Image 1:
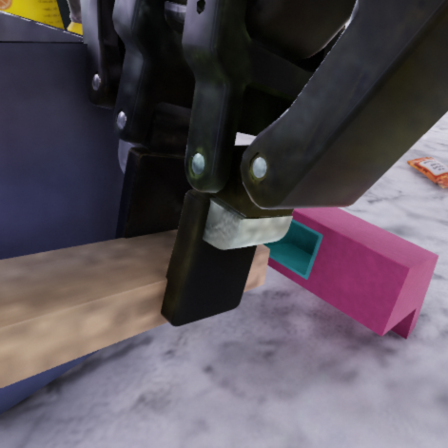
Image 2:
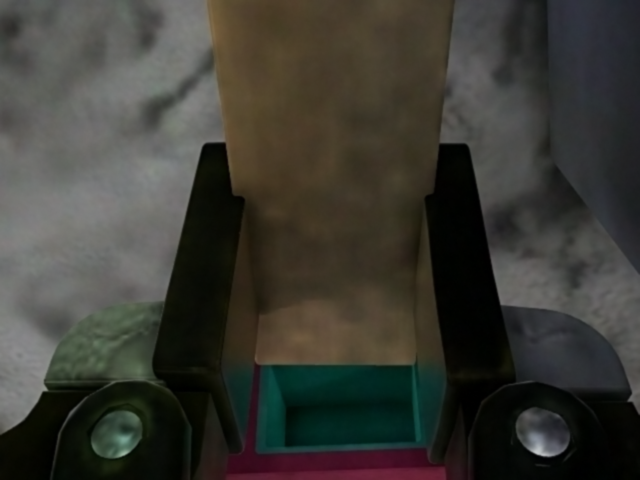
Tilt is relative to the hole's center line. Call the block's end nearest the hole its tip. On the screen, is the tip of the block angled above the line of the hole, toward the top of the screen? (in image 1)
Yes
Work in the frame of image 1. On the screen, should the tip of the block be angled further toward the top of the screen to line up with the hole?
No
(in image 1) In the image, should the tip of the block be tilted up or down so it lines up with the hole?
down
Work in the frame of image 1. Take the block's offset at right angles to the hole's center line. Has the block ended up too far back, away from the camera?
Yes
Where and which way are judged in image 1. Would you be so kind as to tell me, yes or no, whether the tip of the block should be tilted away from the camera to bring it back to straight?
Yes
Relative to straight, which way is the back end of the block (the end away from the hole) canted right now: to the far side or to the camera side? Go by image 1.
Far side
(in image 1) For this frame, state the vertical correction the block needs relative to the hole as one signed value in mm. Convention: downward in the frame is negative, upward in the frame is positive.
+2 mm
